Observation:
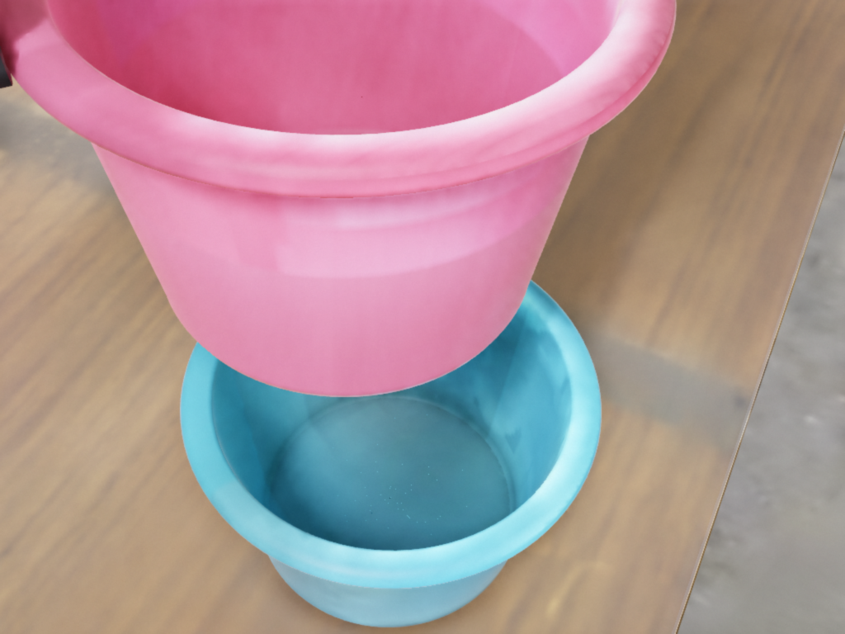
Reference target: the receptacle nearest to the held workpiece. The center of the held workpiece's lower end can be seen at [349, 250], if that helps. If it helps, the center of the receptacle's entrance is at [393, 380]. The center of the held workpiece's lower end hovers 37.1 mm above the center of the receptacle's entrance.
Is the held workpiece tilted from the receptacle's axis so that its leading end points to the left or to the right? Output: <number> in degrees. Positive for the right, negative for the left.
0
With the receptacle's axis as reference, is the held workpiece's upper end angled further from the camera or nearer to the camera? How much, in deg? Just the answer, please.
0°
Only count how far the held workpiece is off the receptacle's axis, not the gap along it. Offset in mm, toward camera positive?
3.1 mm
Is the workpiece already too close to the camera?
Yes
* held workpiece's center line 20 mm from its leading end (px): [345, 142]
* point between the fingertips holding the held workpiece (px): [345, 6]
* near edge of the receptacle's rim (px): [396, 550]
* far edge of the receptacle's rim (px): [390, 248]
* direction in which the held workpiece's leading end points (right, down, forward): [-0.04, 0.63, 0.78]
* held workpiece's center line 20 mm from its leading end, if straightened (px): [345, 142]
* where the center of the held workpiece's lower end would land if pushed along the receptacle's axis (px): [353, 394]
